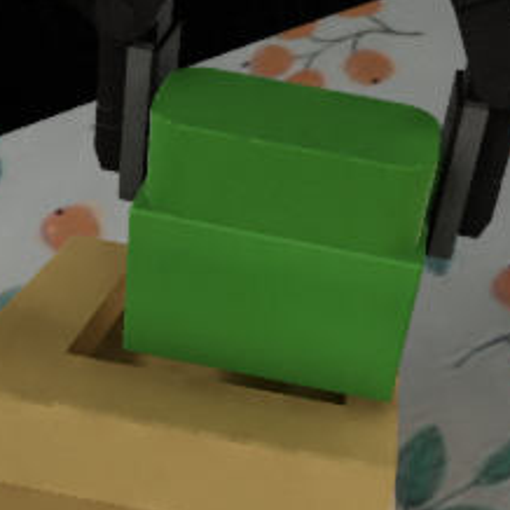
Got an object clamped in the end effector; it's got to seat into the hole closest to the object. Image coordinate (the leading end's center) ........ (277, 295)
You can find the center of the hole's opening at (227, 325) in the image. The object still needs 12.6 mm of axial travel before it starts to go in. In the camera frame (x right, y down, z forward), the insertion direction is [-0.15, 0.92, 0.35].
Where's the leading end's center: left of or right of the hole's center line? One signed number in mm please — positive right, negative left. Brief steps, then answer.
Leading end at (277, 295), hole at (227, 325)
Gap along the axis ≈ 12.6 mm
Pushed straight in, it lands at (269, 341)
Its miss has a component of 44.7 px right
Scale that way ≈ 3.92 px/mm
Offset = 44.7 / 3.92 = 11.4 mm
Final answer: 11.4

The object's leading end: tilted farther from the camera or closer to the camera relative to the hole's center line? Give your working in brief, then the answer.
If it were straight, the object would be seen about 69° from end-on
It's seen about 53° from end-on
Its tail end leans 69 - 53 = 16° closer to the camera, so its leading end points farther from the camera
Final answer: Farther

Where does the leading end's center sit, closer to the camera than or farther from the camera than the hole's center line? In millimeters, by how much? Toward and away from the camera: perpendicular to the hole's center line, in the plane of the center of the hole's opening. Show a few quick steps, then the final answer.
Leading end at (277, 295), hole at (227, 325)
Gap along the axis ≈ 12.6 mm
Pushed straight in, it lands at (269, 341)
Its miss has a component of 8.9 px closer to the camera
Scale that way ≈ 1.54 px/mm
Offset = 8.9 / 1.54 = 5.8 mm
Final answer: Closer, 5.8 mm

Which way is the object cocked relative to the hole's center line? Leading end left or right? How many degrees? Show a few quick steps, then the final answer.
Leading end at (277, 295)
50 mm back along its center line: (304, 118)
If it were straight, that would be at (309, 97)
The difference has a component of 3.4 px left
At about 4.4 px/mm, that's 3.4 / 4.4 = 0.8 mm
Its tail end leans asin(0.8 / 50) = 1° that way, so its leading end points right
Final answer: Right, 1°
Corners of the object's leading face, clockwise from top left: (184, 206), (408, 249), (390, 404), (121, 350)
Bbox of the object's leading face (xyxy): [121, 206, 408, 404]
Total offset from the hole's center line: 12.8 mm
